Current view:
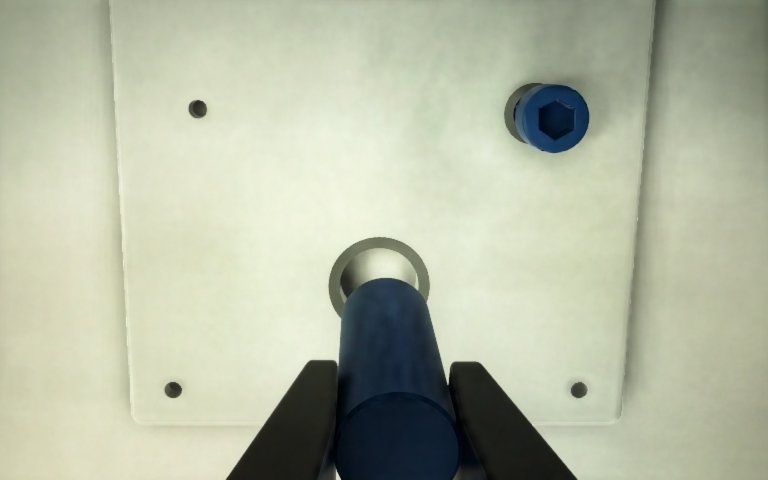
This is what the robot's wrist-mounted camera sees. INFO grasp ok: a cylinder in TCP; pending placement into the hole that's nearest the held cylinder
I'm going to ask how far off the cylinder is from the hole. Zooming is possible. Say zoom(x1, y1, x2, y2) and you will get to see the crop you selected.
zoom(160, 120, 510, 470)
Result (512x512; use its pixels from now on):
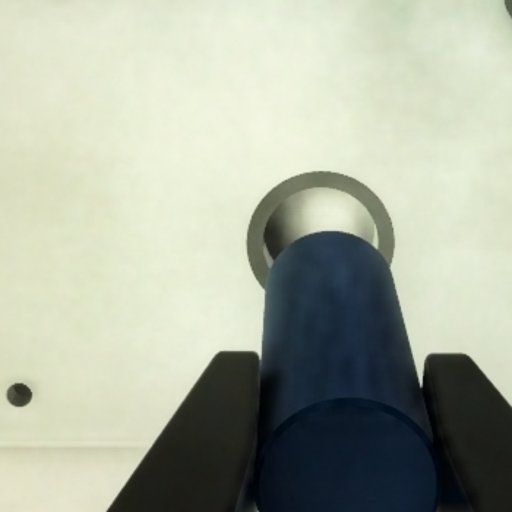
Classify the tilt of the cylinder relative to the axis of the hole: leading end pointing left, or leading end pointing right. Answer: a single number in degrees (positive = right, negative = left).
1
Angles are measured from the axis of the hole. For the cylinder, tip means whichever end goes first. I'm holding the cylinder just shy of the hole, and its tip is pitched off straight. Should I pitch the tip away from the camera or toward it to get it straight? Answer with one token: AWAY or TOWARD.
AWAY
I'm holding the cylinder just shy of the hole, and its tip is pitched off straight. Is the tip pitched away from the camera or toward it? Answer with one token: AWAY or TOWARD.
TOWARD
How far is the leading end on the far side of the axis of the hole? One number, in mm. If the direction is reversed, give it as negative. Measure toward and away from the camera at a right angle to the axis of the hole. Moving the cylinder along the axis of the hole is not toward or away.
-1.7
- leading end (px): (329,291)
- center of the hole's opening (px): (320,243)
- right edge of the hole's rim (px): (378,236)
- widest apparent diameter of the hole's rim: 115 px
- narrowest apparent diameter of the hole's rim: 110 px
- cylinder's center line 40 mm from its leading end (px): (343,439)
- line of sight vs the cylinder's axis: 20°
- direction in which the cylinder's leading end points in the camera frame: [-0.03, -0.25, 0.97]
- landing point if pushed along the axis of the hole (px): (322,232)
